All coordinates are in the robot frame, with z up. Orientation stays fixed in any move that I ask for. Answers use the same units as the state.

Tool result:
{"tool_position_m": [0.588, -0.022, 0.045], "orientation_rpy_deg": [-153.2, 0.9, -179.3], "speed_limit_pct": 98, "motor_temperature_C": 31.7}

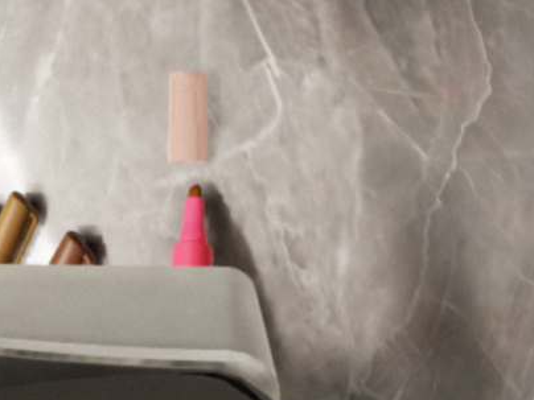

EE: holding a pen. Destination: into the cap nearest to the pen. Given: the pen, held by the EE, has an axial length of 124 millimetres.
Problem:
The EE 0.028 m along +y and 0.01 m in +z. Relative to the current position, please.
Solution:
[0.000, 0.028, 0.010]
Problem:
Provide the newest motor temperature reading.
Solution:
31.7 C
